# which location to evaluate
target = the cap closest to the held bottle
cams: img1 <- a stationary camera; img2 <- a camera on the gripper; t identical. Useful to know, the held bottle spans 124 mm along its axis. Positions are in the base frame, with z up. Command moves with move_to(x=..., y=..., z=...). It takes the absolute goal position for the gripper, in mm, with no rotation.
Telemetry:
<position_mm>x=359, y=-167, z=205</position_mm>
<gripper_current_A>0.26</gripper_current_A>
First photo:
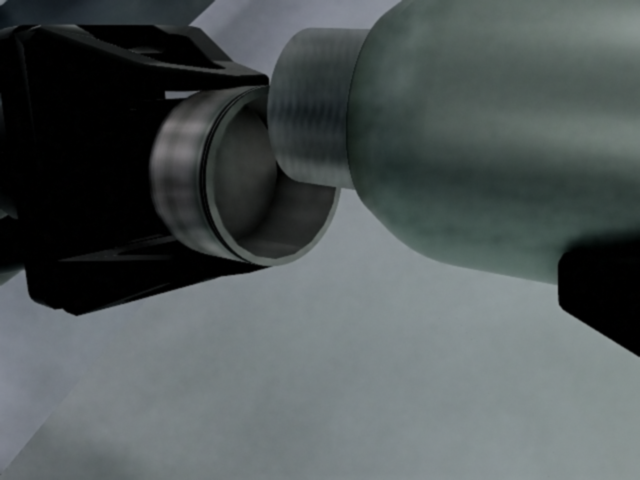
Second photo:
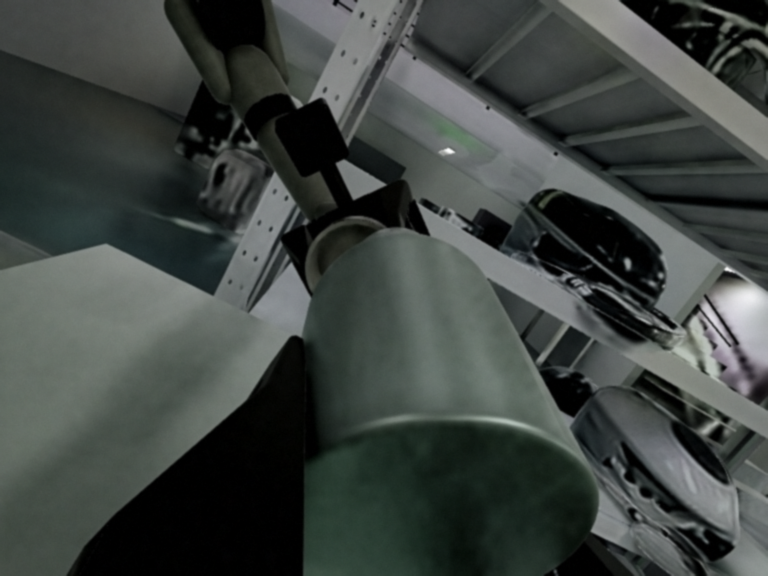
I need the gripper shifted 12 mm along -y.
move_to(x=359, y=-179, z=205)
